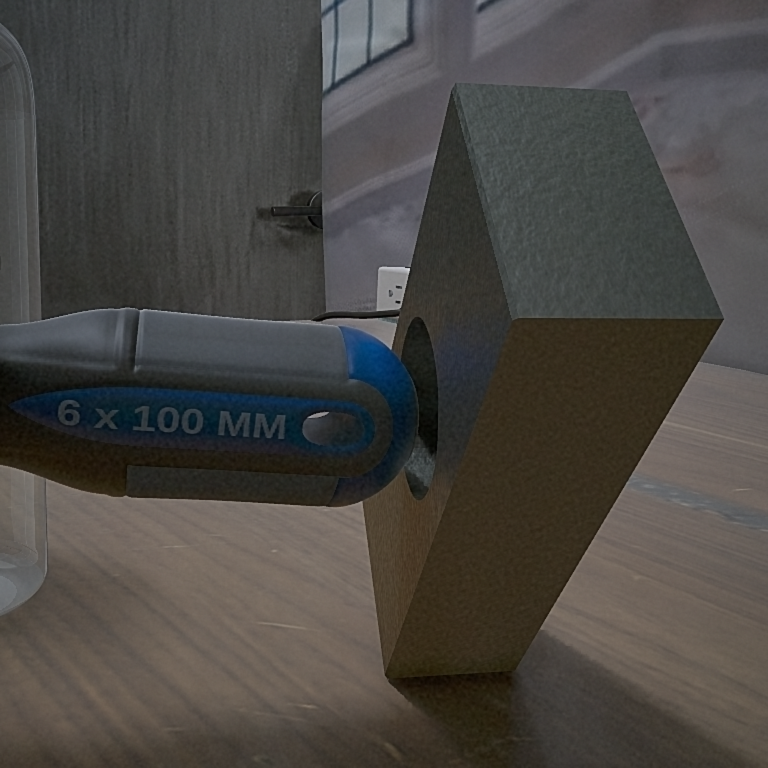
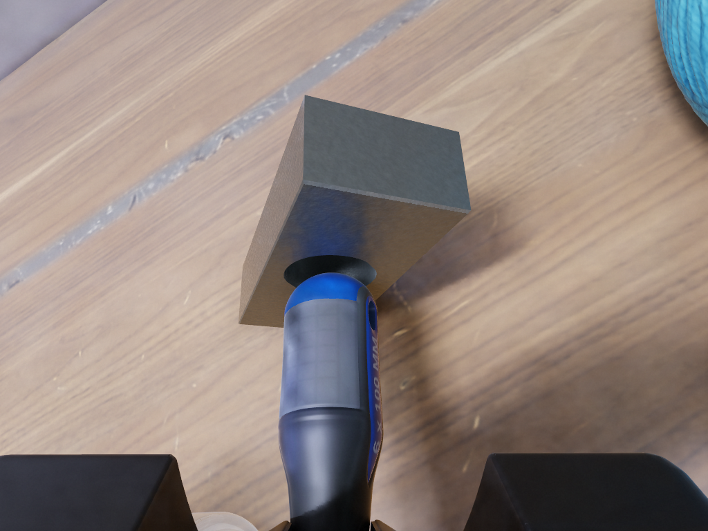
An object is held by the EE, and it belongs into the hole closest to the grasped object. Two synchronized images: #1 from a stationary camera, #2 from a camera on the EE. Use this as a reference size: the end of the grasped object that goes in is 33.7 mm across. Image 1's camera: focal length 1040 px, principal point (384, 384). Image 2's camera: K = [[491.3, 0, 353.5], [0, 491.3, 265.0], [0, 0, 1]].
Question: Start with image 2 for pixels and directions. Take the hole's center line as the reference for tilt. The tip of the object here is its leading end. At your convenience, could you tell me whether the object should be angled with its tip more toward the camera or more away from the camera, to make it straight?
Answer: Toward
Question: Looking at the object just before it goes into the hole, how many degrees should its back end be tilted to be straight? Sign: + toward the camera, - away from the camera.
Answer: -5°
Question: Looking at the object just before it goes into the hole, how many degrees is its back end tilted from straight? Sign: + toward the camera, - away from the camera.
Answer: +5°
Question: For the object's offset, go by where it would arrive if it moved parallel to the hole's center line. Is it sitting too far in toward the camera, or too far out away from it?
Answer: Too far out away from it
